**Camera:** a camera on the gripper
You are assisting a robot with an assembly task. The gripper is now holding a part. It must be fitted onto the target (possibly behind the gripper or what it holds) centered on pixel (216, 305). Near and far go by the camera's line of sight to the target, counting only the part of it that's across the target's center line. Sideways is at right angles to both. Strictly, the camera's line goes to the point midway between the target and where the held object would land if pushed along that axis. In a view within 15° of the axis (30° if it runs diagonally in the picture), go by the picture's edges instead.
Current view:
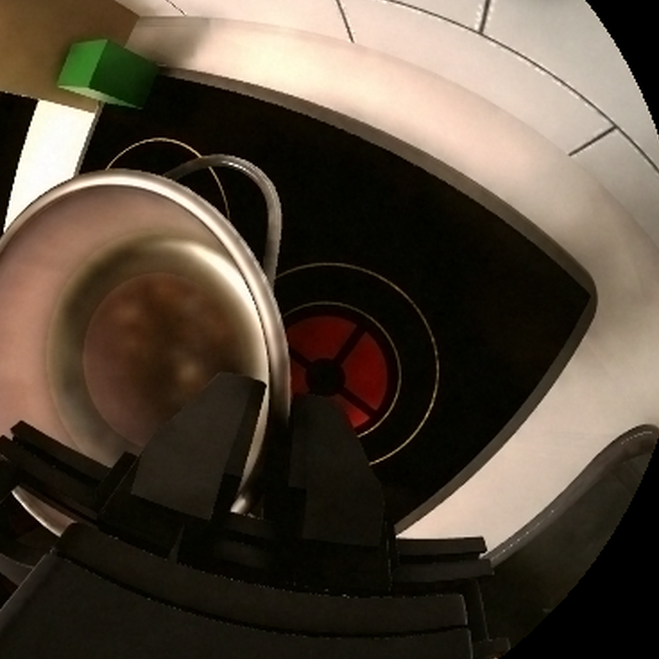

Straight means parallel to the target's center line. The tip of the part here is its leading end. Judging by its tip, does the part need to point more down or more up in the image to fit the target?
up
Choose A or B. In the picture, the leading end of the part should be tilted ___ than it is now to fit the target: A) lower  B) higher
B
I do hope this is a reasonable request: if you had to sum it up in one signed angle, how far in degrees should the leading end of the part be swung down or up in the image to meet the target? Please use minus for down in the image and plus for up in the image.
+8°
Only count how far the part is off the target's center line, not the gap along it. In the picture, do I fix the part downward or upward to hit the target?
Fix it upward in the picture.
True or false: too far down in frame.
True
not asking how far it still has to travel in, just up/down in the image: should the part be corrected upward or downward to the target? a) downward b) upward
b
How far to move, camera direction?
22.6 mm toward the camera.
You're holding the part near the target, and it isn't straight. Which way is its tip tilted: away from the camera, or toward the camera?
away
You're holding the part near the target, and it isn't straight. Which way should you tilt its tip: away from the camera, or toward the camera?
toward
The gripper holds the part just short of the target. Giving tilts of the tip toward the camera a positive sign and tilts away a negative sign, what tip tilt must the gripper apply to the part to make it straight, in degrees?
+19°
